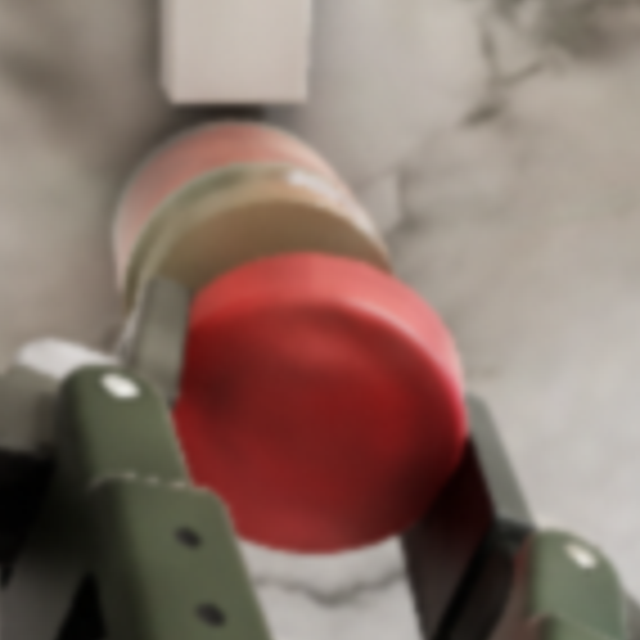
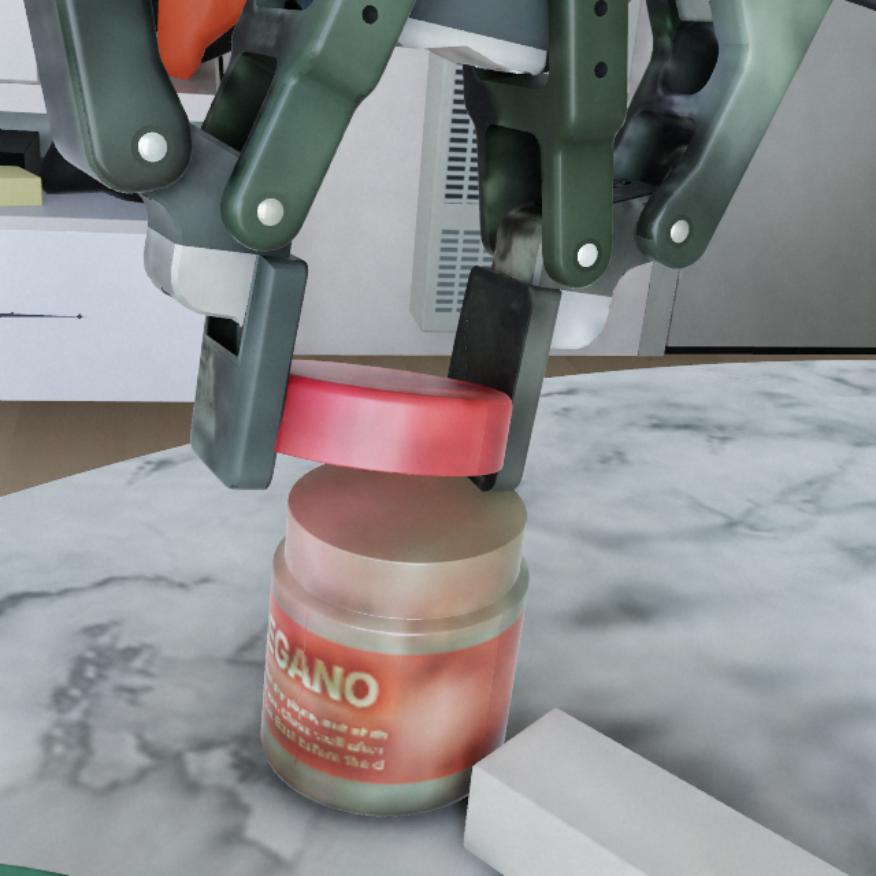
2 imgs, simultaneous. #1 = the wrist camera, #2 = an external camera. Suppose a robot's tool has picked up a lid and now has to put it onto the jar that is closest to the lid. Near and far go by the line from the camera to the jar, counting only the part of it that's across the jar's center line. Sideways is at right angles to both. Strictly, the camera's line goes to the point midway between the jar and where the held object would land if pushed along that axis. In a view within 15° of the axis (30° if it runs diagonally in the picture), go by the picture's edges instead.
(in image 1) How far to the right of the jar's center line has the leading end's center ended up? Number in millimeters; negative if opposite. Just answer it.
0.9
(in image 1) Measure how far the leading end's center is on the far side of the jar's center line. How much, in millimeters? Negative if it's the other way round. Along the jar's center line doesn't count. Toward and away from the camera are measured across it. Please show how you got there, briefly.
Image 1: leading end at (311, 386), jar at (274, 329)
Image 2: leading end at (372, 449), jar at (408, 501)
Let g be the gap along the axis, d the offset away from image 1's camera, and s the offset to the right in image 1
s ≈ 0.9 mm
In image 1 it looks 10.0 mm out along the axis: 0.43 g + 0.9 d - 0.01 s = 10.0
In image 2 it looks 8.3 mm out along the axis: 0.89 g + 0.11 d - 0.45 s = 8.3
Solving: g = 8.9 mm, d = 6.9 mm
So: 6.9
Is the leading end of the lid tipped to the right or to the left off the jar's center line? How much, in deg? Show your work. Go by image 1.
Leading end at (311, 386)
10 mm back along its center line: (309, 426)
If it were straight, that would be at (328, 417)
The difference has a component of 20.7 px to the left
At about 7.23 px/mm, that's 20.7 / 7.23 = 2.9 mm
Its rear end leans asin(2.9 / 10) = 17° that way, so its leading end points to the right
So: right, 17°
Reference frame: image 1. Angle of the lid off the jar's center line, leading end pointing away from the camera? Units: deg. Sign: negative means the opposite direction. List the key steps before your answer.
Leading end at (311, 386)
10 mm back along its center line: (309, 426)
If it were straight, that would be at (328, 417)
The difference has a component of 0.8 px further from the camera
At about 6.28 px/mm, that's 0.8 / 6.28 = 0.1 mm
Its rear end leans asin(0.1 / 10) = 1° that way, so its leading end points nearer to the camera
So: -1
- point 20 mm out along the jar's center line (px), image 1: (304, 385)
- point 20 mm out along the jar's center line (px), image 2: (417, 394)
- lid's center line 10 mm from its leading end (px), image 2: (380, 391)
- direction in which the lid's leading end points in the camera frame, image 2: [-0.14, 0.98, 0.13]
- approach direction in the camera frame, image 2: [-0.08, 0.91, 0.41]
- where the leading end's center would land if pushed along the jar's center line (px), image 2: (369, 496)
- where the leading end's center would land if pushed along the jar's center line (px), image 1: (298, 361)
